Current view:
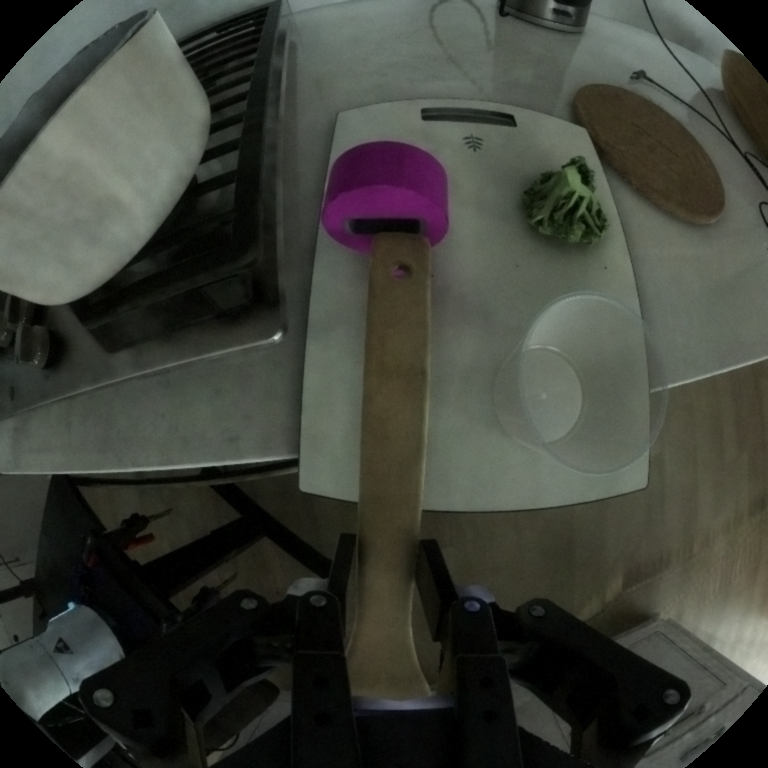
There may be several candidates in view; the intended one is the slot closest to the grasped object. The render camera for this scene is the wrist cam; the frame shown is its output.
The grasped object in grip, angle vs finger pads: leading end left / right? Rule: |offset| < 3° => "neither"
neither
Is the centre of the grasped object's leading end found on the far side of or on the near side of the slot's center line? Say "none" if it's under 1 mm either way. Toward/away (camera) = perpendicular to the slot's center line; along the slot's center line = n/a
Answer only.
far side
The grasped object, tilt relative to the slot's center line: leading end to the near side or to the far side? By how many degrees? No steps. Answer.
0°
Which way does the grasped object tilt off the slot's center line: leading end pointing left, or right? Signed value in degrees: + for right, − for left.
-1
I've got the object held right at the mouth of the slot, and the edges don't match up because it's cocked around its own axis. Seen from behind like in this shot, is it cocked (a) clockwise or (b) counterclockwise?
a
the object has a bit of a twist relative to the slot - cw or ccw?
cw
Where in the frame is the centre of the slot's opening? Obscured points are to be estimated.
(384,226)
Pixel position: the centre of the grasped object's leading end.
(401,234)
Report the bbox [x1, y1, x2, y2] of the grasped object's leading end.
[377, 229, 426, 239]
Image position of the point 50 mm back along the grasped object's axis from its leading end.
(397,341)
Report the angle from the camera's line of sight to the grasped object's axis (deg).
57°
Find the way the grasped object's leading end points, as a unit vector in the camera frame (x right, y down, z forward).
[0.05, -0.99, 0.13]
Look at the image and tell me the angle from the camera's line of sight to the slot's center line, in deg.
56°
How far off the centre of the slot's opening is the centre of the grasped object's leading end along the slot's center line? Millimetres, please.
2 mm
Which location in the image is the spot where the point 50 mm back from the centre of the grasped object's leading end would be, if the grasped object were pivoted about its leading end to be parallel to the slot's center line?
(395,341)
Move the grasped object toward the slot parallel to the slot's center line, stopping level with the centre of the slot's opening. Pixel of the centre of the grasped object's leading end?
(402,231)
